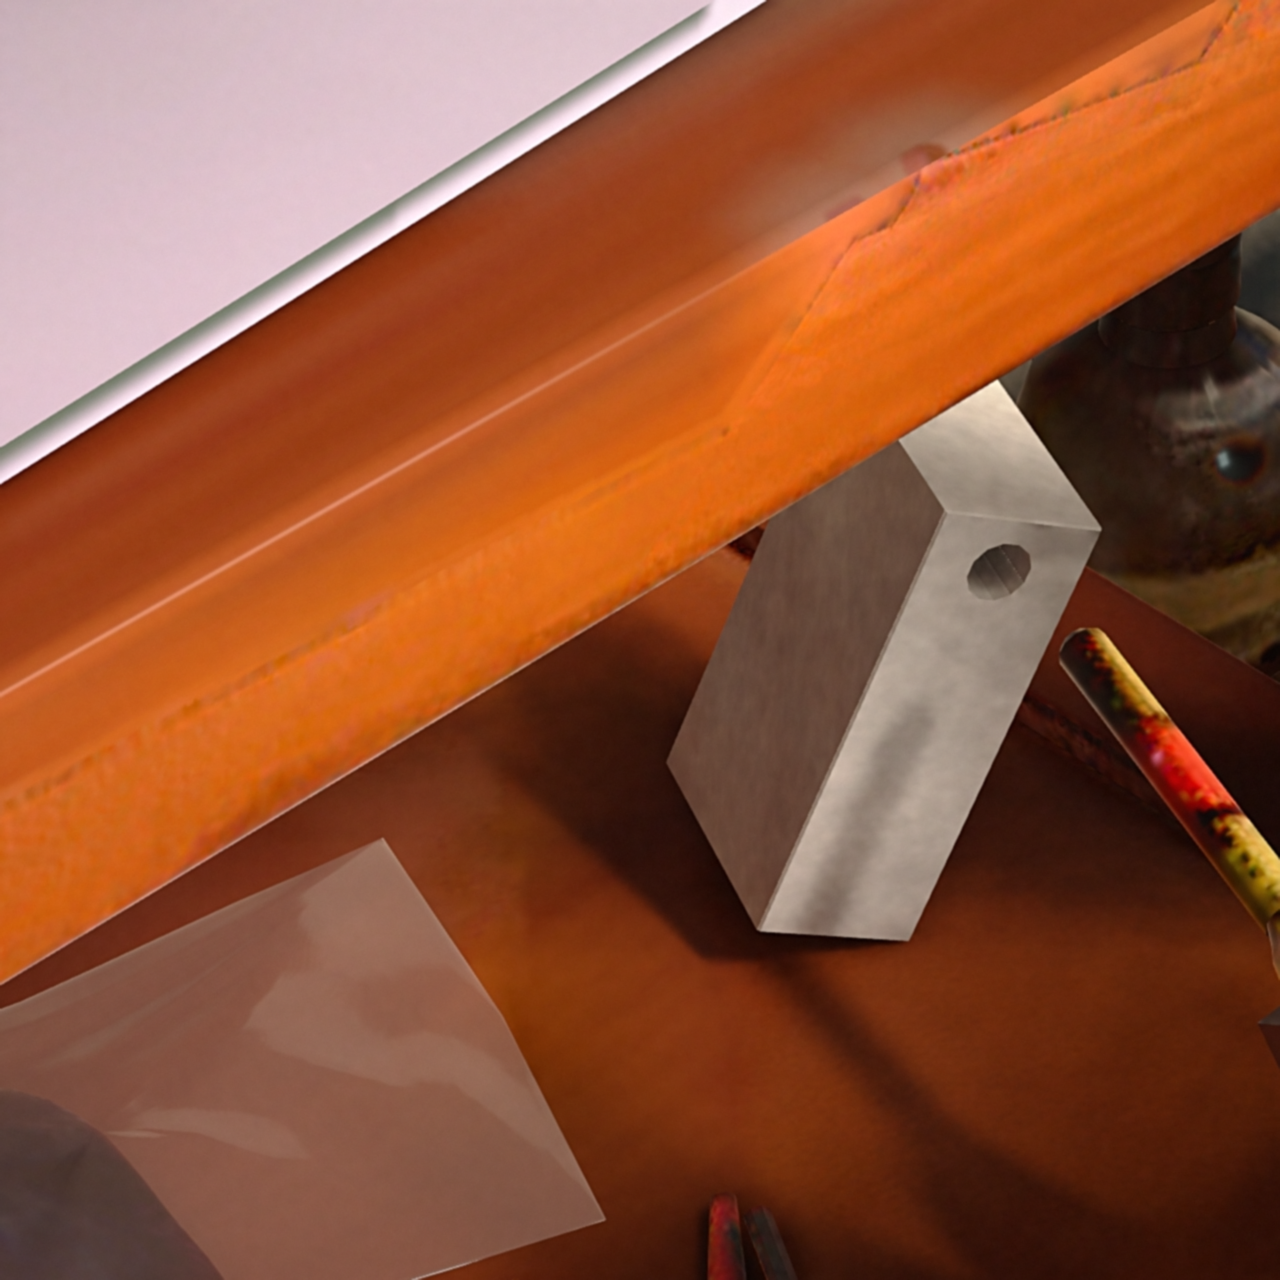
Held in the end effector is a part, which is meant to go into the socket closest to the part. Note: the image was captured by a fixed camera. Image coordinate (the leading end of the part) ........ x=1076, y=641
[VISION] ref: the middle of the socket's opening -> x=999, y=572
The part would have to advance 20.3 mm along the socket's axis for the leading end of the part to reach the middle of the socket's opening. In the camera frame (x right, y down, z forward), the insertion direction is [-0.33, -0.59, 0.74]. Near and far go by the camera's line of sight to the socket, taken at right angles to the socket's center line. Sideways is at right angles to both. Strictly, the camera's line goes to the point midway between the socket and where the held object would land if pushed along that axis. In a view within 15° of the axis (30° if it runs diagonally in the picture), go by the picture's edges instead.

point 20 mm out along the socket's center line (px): x=1056, y=658
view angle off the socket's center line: 44 degrees
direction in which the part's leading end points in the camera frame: [-0.43, -0.64, 0.64]
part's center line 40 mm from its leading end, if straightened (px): x=1201, y=827

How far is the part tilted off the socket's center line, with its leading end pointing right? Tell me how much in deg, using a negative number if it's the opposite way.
-3

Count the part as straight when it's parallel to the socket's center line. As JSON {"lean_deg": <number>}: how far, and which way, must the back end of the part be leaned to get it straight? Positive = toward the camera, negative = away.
{"lean_deg": 8}

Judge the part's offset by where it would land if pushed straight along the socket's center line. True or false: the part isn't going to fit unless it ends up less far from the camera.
False

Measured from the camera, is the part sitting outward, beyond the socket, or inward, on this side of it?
Inward
